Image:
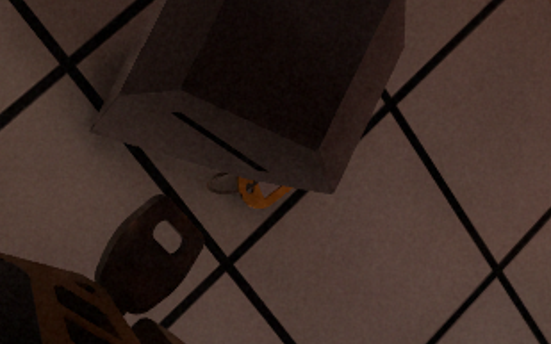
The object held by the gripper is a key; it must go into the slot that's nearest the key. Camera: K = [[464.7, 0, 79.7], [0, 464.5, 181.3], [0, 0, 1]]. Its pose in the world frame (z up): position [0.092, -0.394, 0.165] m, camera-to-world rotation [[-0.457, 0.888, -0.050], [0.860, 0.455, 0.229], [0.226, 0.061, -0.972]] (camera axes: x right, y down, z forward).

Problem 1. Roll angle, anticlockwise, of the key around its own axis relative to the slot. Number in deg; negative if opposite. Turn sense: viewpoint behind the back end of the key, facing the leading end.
-17

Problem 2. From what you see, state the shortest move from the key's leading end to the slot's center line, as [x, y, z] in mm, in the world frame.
[0.0, 0.2, -0.4]

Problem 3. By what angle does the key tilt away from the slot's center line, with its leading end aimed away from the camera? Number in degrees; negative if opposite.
4

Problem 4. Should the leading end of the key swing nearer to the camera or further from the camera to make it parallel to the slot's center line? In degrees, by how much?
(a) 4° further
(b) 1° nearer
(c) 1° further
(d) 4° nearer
d

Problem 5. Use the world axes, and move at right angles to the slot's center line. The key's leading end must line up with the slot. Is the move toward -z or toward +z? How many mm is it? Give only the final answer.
0 mm

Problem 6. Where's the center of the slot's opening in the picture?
(221, 143)

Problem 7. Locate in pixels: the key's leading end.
(185, 216)

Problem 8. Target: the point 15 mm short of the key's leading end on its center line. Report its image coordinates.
(139, 271)

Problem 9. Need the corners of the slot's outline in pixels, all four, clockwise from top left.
(170, 112), (180, 112), (270, 172), (257, 170)

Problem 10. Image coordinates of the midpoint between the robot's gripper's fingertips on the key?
(100, 316)

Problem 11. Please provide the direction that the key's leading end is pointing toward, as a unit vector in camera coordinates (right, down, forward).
[0.64, -0.76, 0.06]

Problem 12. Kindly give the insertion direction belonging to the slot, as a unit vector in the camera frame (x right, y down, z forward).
[0.46, -0.89, 0.05]

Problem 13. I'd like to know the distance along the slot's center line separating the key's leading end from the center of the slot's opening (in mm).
17

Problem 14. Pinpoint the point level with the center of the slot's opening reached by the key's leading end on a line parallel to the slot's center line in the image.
(221, 143)

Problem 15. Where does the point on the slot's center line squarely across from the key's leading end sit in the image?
(185, 216)

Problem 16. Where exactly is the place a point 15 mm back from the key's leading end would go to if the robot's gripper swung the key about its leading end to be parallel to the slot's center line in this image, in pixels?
(153, 280)
